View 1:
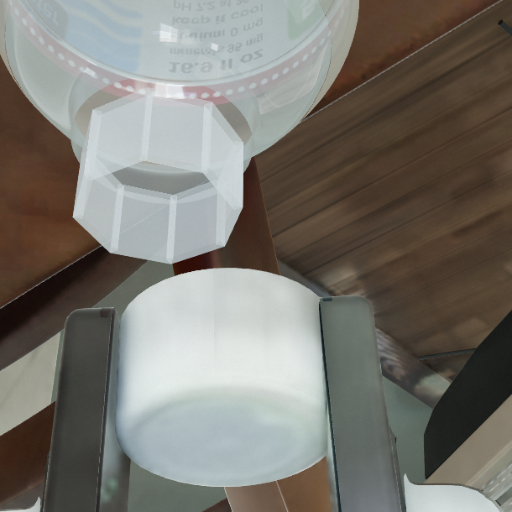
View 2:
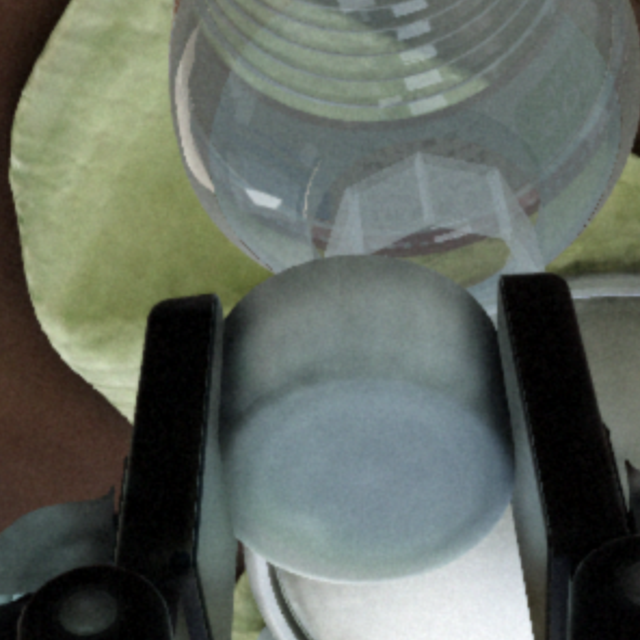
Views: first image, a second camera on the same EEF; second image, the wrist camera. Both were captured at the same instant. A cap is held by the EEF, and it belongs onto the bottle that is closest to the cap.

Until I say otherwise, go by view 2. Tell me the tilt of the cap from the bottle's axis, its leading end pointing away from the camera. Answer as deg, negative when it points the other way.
-1

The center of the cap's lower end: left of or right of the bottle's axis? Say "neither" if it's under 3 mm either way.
left

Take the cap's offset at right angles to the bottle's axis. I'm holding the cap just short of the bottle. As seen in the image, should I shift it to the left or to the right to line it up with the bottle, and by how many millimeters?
To the right, 9.9 mm

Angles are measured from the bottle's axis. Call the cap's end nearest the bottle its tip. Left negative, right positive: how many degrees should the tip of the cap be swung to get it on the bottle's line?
-2°

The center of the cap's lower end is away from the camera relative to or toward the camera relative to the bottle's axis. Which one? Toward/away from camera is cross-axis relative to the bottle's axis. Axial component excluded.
toward

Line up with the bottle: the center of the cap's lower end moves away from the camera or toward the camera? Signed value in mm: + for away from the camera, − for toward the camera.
+6.1

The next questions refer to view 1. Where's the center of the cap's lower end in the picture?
[227, 333]

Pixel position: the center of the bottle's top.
[156, 212]

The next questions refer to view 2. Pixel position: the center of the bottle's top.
[440, 303]

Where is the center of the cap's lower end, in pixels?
[355, 370]

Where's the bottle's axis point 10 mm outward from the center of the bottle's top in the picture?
[449, 359]

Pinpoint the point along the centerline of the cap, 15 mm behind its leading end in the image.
[360, 472]

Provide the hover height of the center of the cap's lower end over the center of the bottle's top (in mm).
17.4 mm

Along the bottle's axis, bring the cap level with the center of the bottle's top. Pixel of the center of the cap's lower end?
[346, 271]

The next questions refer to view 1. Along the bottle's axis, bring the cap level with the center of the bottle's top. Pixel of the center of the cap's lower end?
[229, 235]

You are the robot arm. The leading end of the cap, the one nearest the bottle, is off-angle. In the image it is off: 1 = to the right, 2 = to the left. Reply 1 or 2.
2

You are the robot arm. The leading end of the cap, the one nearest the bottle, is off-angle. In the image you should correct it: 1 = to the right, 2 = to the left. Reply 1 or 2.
1
